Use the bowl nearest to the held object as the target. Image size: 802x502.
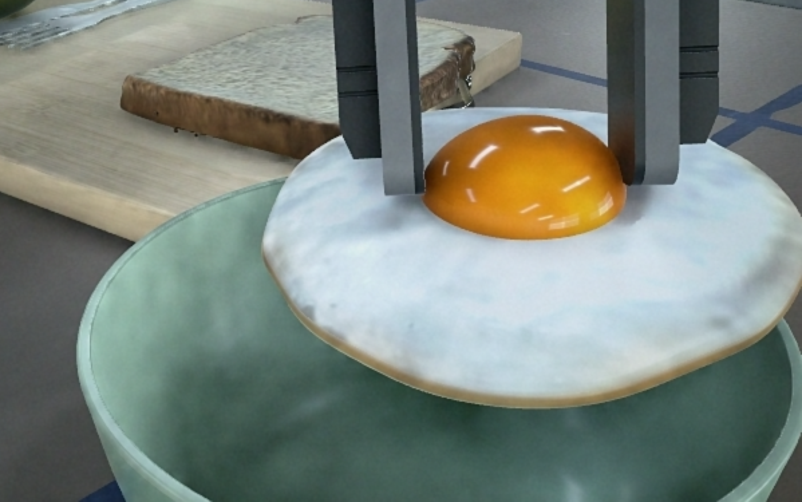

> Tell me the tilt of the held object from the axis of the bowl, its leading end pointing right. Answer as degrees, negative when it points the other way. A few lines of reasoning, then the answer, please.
Leading end at [523, 232]
10 mm back along its center line: [524, 183]
If it were straight, that would be at [527, 181]
The difference has a component of 2.9 px left
At about 5.89 px/mm, that's 2.9 / 5.89 = 0.5 mm
Its top leans asin(0.5 / 10) = 3° that way, so its leading end points right
=> 3
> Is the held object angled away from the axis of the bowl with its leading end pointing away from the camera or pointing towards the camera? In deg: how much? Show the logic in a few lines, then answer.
If it were straight, the held object would be seen about 63° from end-on
It's seen about 58° from end-on
Its top leans 63 - 58 = 5° towards the camera, so its leading end points away from the camera
=> Away, 5 deg
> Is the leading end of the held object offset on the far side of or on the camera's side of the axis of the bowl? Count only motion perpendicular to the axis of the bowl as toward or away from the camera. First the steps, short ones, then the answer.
Leading end at [523, 232], bowl at [424, 302]
Gap along the axis ≈ 8.3 mm
Pushed straight in, it lands at [519, 272]
Its miss has a component of 38.0 px away from the camera
Scale that way ≈ 2.89 px/mm
Offset = 38.0 / 2.89 = 13.1 mm
=> Far side
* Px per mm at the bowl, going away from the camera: 3.1
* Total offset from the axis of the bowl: 21.0 mm
